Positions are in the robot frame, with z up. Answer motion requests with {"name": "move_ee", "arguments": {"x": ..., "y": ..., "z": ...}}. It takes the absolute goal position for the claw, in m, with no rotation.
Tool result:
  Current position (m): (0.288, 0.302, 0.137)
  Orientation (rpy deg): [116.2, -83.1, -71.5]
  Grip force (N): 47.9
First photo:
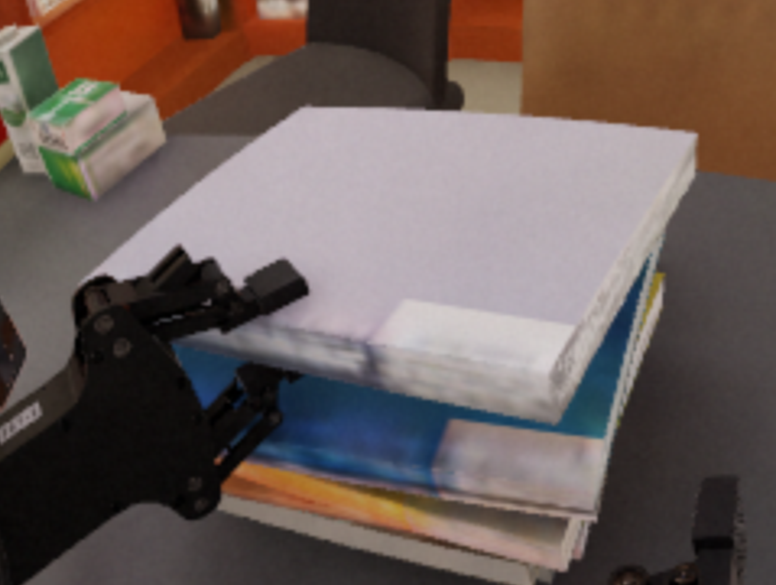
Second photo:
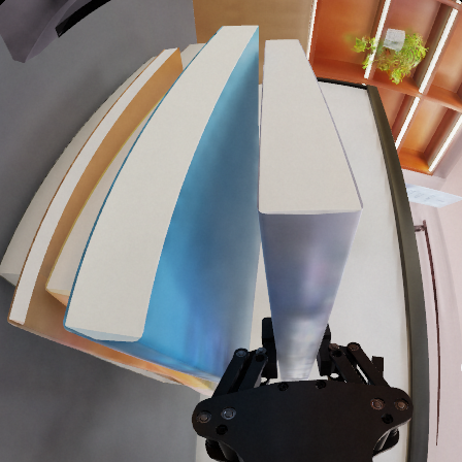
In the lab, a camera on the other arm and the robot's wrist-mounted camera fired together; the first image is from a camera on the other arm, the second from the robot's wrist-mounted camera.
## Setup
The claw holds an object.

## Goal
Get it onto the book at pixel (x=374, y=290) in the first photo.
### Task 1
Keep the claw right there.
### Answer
{"name": "move_ee", "arguments": {"x": 0.288, "y": 0.302, "z": 0.137}}
